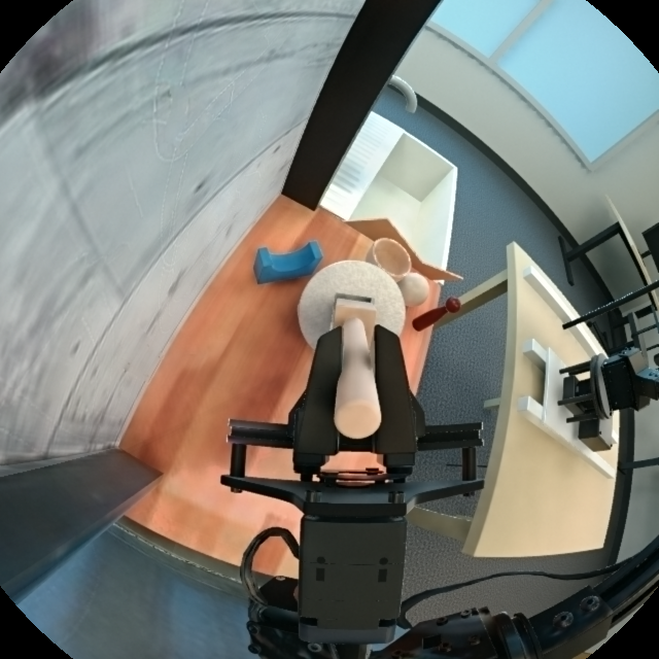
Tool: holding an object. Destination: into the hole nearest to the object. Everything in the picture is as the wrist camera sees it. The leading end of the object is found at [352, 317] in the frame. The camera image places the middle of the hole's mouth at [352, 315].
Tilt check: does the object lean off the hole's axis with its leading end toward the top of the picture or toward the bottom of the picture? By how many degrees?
Down, 1°
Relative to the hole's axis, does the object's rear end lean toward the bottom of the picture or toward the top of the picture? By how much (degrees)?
Up, 1°
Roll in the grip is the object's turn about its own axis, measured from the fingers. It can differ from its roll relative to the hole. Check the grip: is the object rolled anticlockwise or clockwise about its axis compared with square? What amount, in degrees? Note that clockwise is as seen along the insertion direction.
Clockwise, 8°
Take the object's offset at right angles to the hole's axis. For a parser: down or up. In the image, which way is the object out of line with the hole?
down
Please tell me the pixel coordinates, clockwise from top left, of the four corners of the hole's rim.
[335, 292], [375, 298], [368, 337], [329, 331]
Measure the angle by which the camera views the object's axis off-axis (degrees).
11°
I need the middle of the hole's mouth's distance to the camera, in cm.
21.6 cm
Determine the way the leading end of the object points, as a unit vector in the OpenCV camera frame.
[0.05, -0.23, 0.97]
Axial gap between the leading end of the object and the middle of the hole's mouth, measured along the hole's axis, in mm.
Can't tell exactly from nearly end-on: about 0 to 16 mm. A side view would help.
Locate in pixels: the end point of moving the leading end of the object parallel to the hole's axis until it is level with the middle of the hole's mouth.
[352, 317]
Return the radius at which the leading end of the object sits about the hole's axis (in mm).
1.8 mm
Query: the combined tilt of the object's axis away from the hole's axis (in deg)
1°
